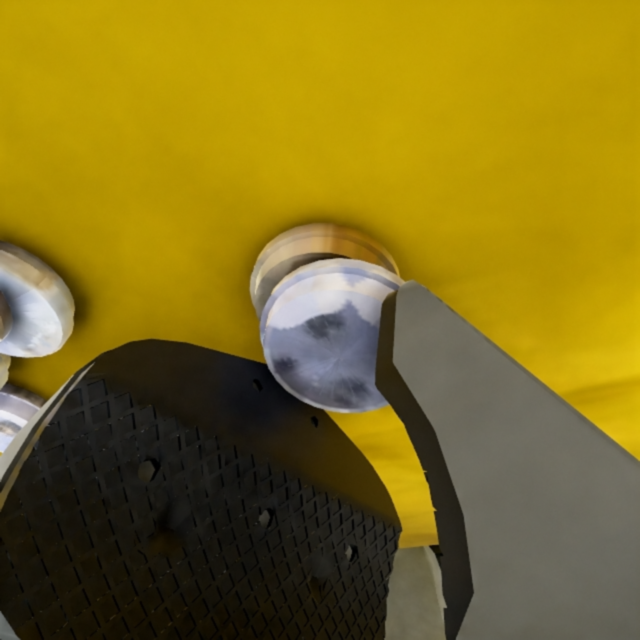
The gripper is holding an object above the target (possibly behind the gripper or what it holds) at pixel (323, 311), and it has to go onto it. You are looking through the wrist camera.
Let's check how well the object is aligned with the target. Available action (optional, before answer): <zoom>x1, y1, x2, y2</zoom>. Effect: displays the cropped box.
<zoom>220, 120, 560, 460</zoom>
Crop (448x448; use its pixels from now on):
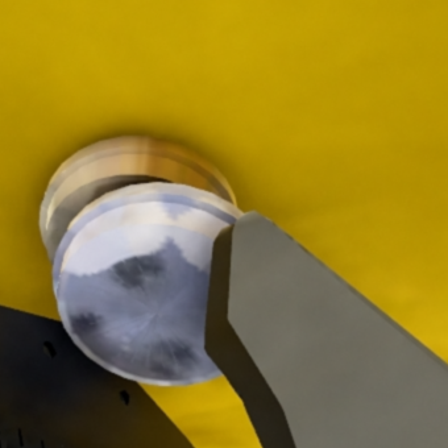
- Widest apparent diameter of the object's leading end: 219 px
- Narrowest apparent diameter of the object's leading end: 174 px
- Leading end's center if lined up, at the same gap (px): [133, 277]
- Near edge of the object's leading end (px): [176, 180]
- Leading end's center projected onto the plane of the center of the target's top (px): [166, 252]
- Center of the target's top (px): [136, 251]
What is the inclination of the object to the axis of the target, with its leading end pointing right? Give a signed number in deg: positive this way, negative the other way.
5
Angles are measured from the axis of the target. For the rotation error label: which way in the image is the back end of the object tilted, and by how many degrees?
Left, 5°
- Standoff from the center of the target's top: 4.6 mm
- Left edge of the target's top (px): [44, 244]
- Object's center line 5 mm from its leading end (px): [159, 304]
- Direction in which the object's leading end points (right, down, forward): [0.16, -0.57, 0.80]
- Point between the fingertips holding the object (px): [173, 280]
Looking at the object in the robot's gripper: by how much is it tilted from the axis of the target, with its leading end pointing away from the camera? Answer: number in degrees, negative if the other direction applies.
7
